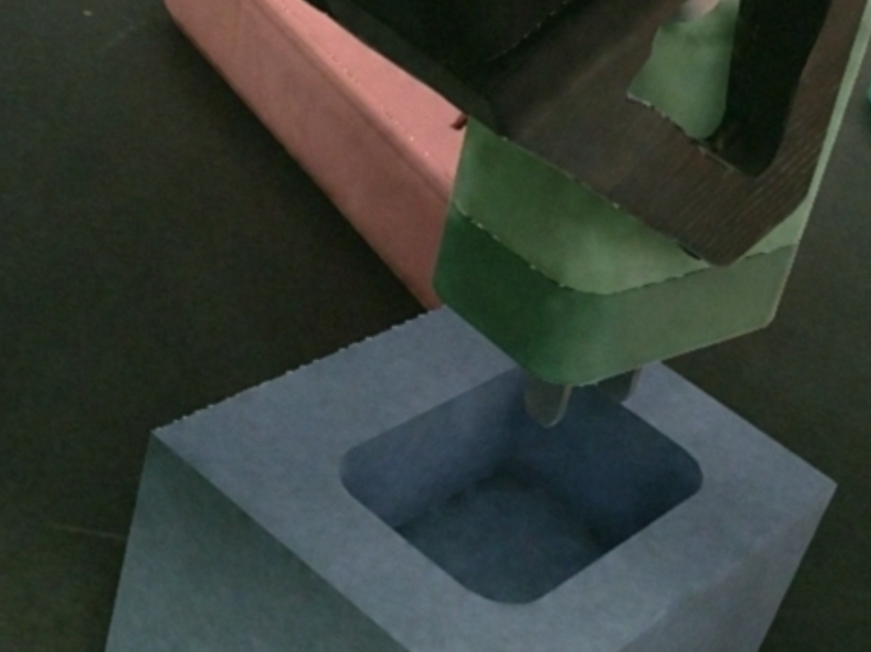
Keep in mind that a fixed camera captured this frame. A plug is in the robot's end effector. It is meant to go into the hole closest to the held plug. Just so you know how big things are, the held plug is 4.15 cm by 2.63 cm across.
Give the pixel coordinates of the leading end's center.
[575, 407]
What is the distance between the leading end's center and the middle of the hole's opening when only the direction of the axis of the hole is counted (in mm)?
6
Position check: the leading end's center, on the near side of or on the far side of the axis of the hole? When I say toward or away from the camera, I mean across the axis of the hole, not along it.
Far side
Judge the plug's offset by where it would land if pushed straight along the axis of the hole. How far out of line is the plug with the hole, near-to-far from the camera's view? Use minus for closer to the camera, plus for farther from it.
+8 mm
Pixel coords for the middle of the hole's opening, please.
[529, 471]
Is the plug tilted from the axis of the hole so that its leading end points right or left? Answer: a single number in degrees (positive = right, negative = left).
3
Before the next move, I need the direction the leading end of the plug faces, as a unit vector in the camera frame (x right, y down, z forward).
[-0.22, 0.85, 0.47]
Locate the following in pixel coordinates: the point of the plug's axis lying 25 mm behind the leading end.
[623, 239]
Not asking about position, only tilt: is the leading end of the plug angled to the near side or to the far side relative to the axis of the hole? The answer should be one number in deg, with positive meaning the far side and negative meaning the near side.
-1
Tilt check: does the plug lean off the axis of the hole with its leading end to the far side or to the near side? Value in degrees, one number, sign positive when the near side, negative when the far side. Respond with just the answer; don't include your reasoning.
1
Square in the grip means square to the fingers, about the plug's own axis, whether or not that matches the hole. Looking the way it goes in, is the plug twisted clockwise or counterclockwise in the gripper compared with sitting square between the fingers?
It's twisted clockwise in the gripper.
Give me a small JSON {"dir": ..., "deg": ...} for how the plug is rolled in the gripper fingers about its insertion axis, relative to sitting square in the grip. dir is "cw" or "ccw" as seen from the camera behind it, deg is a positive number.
{"dir": "cw", "deg": 2}
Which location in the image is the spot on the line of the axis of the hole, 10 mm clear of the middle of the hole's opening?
[551, 409]
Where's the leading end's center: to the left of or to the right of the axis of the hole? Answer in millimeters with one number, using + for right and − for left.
3
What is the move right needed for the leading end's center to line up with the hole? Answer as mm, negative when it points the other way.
-3
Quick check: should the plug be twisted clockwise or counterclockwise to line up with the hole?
counterclockwise
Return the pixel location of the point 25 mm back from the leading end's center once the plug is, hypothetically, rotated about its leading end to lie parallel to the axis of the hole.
[635, 245]
